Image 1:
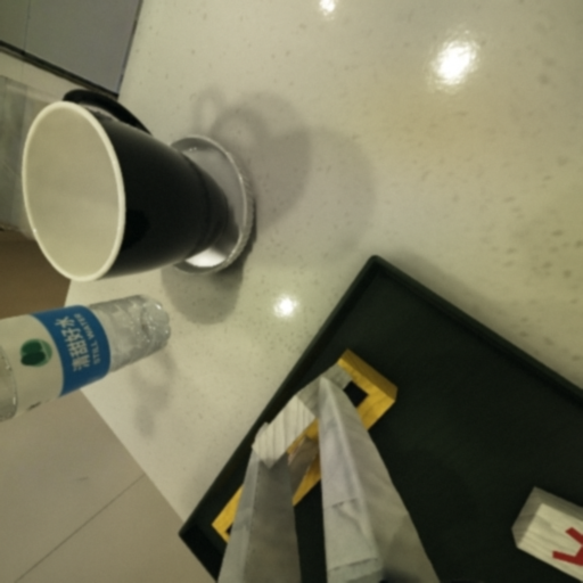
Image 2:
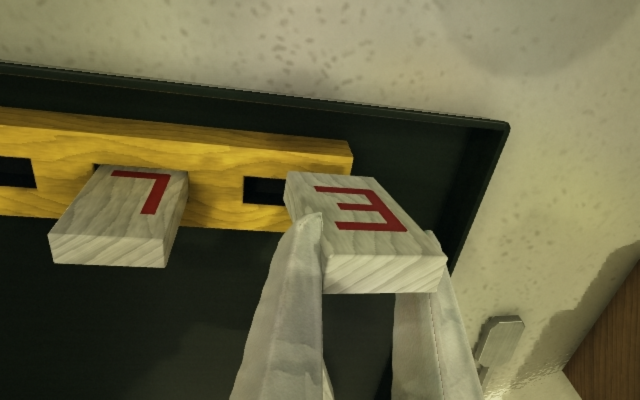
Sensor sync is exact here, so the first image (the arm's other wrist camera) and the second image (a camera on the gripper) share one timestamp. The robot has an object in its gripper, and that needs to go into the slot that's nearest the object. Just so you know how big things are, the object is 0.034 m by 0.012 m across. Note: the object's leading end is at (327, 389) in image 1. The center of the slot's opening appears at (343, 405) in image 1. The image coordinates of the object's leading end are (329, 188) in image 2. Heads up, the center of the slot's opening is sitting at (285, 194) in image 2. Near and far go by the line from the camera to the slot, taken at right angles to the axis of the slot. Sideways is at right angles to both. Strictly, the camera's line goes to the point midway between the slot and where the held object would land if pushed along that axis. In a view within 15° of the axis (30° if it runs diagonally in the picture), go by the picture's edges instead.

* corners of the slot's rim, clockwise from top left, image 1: (350, 379), (369, 395), (337, 430), (320, 415)
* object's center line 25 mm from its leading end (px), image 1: (310, 405)
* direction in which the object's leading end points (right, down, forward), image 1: [0.45, 0.00, 0.89]
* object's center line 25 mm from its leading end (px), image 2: (349, 219)
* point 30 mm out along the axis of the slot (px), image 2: (288, 236)
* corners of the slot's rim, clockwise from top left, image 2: (243, 176), (330, 183), (324, 211), (241, 205)
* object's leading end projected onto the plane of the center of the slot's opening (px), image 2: (323, 165)
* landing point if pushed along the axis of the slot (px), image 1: (336, 375)
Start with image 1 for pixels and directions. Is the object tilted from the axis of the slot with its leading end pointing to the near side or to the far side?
far side
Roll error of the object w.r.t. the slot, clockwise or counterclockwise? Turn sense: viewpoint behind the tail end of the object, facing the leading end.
clockwise
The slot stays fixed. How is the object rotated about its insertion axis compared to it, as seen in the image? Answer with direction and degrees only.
clockwise 3 degrees
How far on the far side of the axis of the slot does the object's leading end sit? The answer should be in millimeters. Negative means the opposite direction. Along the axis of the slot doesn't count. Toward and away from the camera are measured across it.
-16
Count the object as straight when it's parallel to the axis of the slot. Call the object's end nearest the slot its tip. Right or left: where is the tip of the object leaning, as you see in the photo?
right
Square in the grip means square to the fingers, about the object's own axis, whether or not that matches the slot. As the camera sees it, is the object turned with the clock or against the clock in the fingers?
against
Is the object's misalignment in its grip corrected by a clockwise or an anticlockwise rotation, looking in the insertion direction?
Clockwise
